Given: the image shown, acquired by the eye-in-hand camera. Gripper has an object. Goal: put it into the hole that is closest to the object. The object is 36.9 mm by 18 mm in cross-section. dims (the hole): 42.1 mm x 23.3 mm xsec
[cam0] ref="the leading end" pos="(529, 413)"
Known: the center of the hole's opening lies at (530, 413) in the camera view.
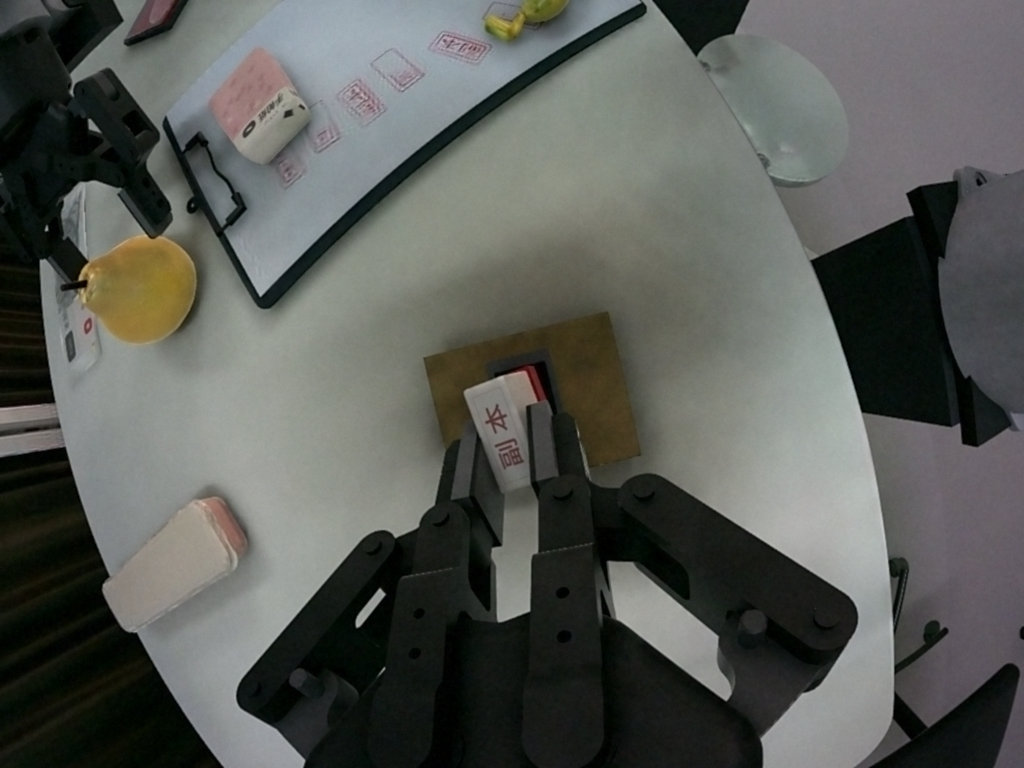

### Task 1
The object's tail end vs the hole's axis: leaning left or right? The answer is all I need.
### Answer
Left

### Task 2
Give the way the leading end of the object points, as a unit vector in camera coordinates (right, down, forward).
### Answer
[0.16, -0.04, 0.99]

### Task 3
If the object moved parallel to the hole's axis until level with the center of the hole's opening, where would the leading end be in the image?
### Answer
(530, 412)

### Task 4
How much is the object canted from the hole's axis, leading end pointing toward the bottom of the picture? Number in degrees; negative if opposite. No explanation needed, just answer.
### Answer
0

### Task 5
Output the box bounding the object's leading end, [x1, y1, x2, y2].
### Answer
[494, 365, 564, 460]

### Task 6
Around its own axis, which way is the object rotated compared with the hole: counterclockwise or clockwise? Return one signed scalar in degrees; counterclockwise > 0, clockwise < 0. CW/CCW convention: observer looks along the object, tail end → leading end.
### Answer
7

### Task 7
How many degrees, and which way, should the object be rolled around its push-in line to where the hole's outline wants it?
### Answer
7° clockwise.

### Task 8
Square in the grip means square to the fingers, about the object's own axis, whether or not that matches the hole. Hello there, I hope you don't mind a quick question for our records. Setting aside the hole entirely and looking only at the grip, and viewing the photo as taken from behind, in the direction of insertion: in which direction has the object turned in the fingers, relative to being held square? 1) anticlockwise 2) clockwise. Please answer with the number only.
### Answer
1

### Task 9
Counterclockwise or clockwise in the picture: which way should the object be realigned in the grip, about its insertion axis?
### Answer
clockwise
